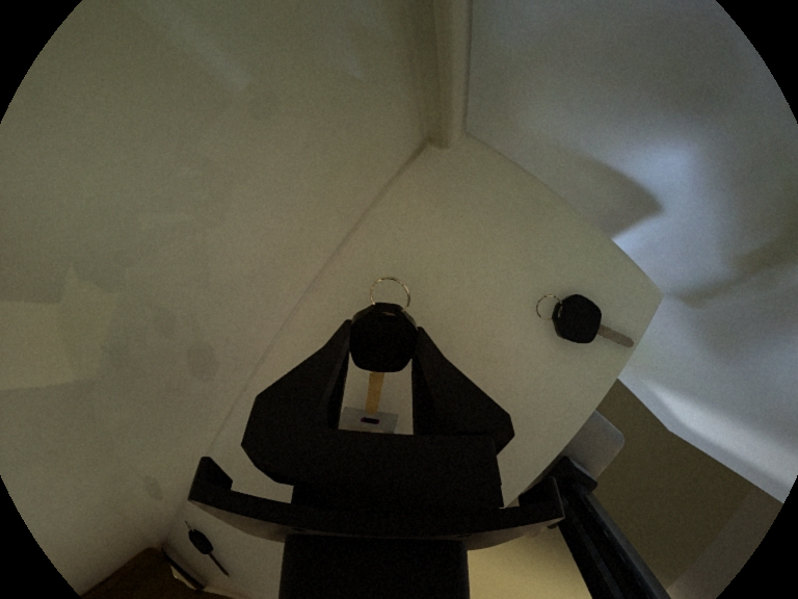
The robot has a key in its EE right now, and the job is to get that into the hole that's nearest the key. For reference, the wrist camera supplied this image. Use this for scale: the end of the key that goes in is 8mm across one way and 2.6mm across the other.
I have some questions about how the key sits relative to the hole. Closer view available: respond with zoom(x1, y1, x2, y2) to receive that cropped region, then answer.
zoom(310, 350, 420, 460)
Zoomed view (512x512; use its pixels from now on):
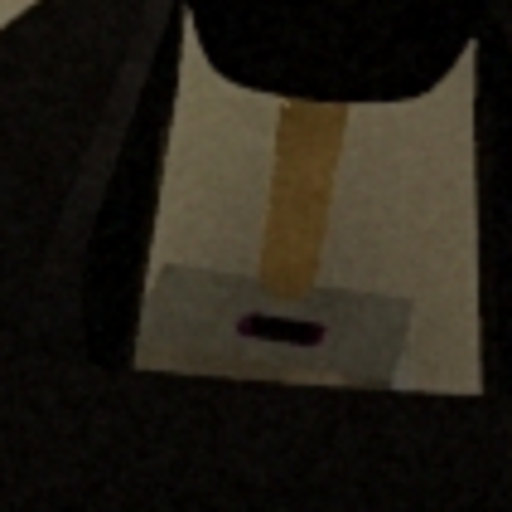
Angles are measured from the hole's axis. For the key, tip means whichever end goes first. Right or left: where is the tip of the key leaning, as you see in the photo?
left
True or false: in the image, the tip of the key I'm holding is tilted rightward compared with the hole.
False
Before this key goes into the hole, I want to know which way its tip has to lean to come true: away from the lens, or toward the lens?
Toward the lens
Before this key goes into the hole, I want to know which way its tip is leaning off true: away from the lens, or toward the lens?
Away from the lens
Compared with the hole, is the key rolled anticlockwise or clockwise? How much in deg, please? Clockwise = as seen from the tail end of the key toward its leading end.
Unclear from this view: probably between 2 degrees clockwise and 29 degrees anticlockwise. A closer look or another angle would help.
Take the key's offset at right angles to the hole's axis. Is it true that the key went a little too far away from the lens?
No
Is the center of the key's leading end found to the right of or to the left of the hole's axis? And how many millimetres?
0 mm
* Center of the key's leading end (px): (283, 296)
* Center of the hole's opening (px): (281, 329)
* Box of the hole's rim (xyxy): [244, 316, 317, 343]
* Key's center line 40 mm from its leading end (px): (320, 72)
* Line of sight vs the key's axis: 40 degrees
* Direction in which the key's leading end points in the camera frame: [-0.16, 0.87, 0.46]
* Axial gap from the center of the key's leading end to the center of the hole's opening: 8 mm
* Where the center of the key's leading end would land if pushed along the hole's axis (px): (285, 340)
